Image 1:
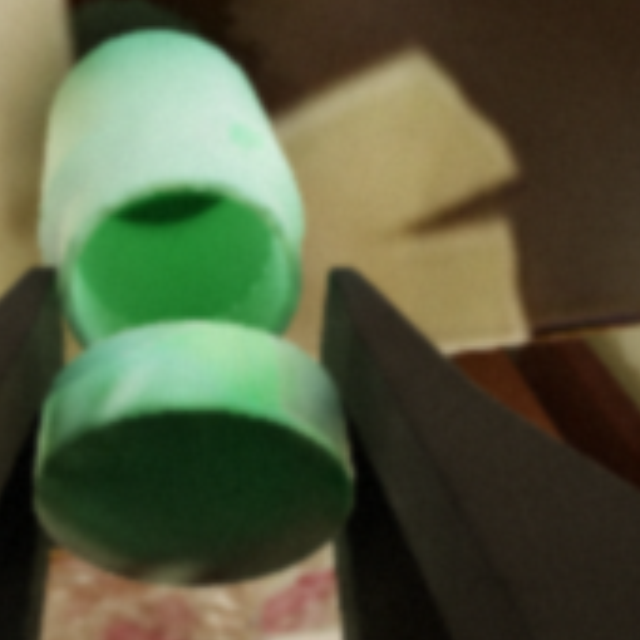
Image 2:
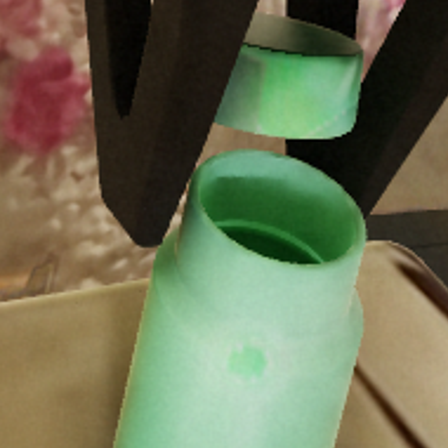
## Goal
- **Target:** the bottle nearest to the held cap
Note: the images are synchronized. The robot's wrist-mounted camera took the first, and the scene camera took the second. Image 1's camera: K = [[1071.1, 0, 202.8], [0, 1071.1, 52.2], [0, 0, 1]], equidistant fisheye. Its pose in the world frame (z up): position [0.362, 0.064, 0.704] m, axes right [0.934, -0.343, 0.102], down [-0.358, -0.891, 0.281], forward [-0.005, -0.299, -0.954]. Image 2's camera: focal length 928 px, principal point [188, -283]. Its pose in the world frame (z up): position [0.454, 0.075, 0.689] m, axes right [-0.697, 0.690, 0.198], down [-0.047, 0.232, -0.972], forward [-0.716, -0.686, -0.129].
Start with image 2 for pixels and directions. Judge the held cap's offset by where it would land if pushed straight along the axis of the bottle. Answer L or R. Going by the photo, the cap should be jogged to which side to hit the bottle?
R

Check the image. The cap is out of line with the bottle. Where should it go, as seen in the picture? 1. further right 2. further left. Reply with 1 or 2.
1

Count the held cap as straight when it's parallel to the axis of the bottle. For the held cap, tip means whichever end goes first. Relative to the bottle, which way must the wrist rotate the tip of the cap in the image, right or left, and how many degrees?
Left, 4.6 degrees

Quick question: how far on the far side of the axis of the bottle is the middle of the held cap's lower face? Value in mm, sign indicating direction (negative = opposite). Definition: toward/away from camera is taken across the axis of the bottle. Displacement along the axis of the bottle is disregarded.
8.1

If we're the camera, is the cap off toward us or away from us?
away from us

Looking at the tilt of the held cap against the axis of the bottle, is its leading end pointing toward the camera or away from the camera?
toward

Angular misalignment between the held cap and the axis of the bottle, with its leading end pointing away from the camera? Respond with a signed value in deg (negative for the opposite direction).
-14.6
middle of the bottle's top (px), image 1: [182, 290]
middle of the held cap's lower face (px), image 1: [192, 421]
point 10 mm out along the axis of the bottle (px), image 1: [191, 342]
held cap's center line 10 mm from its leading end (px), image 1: [193, 502]
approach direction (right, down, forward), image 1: [-0.10, -0.28, 0.95]
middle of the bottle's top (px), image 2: [277, 202]
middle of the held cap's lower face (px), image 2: [252, 104]
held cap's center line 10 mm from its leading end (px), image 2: [263, 34]
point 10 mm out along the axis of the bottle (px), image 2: [293, 136]
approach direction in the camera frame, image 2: [-0.20, 0.97, 0.13]
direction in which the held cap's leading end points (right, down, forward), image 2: [-0.17, 0.98, -0.14]
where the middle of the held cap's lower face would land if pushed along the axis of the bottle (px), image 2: [241, 156]
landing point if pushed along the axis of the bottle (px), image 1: [185, 375]

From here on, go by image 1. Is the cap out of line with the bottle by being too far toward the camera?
No

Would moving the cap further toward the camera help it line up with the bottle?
Yes
